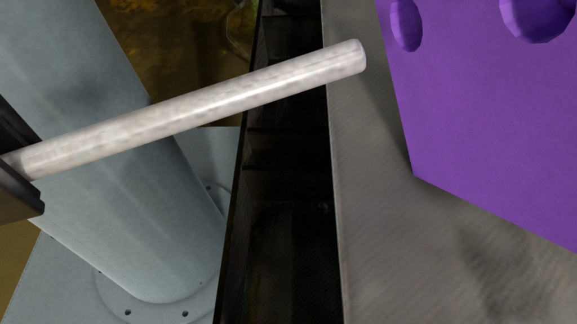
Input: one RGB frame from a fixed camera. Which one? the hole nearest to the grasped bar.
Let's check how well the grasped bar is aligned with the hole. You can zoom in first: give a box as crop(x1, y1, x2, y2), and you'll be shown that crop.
crop(250, 0, 520, 270)
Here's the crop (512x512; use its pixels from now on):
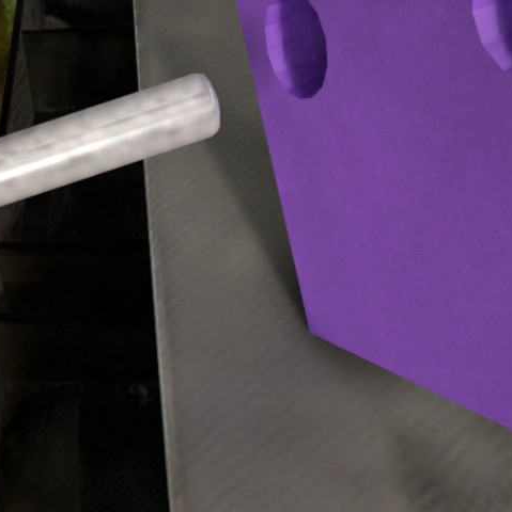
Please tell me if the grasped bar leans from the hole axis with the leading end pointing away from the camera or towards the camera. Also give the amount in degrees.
8 degrees towards
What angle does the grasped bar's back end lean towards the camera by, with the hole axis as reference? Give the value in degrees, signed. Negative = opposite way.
-8
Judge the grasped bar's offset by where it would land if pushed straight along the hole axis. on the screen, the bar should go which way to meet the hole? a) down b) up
b
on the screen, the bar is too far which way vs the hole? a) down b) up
a
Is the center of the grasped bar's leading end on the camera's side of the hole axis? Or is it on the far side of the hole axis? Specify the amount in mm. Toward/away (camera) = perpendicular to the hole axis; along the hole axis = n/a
3.7 mm to the far side
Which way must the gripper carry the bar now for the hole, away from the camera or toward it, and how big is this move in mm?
Toward the camera, 3.7 mm.
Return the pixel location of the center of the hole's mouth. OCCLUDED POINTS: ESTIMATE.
[294, 45]
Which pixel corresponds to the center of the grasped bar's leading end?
[211, 102]
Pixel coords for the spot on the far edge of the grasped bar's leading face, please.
[203, 104]
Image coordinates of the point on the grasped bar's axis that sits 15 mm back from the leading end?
[111, 134]
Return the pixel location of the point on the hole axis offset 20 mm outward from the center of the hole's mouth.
[164, 91]
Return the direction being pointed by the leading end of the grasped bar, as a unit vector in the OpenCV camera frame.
[0.95, -0.31, 0.02]
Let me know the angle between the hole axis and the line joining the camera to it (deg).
59
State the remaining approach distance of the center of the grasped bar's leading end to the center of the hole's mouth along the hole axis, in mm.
12.3 mm
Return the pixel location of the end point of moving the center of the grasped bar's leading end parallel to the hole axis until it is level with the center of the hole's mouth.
[287, 75]
